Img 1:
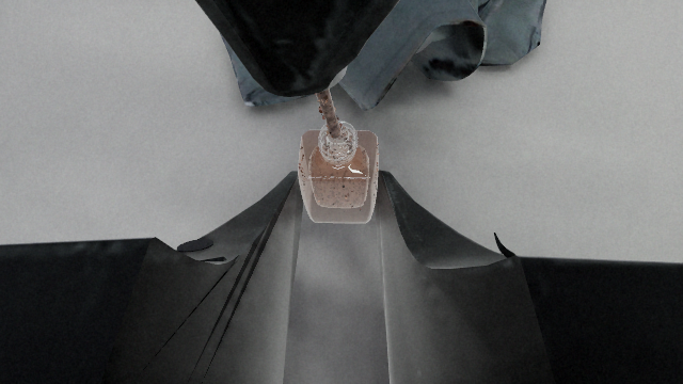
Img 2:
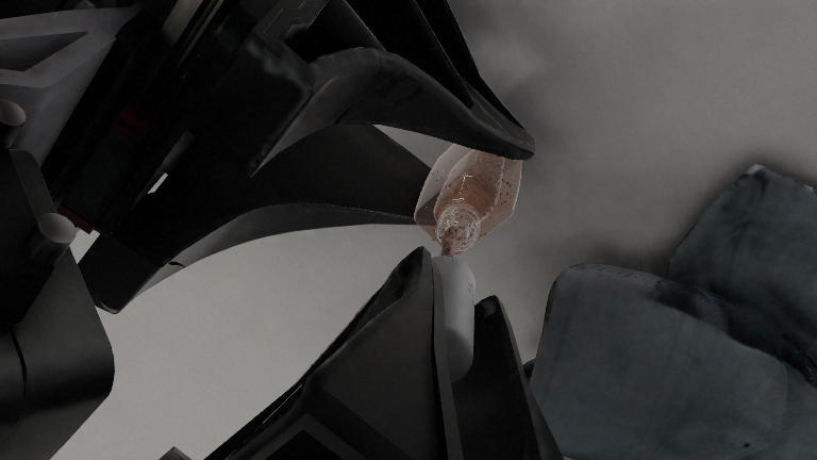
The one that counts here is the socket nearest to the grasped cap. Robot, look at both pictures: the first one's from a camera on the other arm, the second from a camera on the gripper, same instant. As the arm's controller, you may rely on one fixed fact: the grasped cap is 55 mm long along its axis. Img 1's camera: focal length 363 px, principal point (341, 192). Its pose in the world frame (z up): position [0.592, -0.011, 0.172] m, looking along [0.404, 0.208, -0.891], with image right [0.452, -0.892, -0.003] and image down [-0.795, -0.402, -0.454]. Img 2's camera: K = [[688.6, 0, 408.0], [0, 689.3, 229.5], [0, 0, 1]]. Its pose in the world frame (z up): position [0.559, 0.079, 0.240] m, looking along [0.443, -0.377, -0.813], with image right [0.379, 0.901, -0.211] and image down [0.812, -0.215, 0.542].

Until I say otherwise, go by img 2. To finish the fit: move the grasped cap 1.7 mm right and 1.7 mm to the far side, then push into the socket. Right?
Not yet. Tilt the grasped cap's rear end 5° left and 9° to the far side, pivoting on its leading end. Then make that move, and push it straight in.
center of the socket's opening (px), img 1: (337, 133)
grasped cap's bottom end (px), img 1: (335, 134)
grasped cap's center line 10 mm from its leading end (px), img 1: (327, 111)
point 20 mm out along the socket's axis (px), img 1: (336, 84)
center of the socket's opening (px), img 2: (456, 236)
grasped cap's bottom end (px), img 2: (449, 235)
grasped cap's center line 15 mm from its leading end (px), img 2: (447, 261)
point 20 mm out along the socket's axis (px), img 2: (443, 280)
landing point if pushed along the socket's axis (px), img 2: (451, 229)
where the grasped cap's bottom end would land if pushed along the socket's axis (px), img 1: (335, 140)
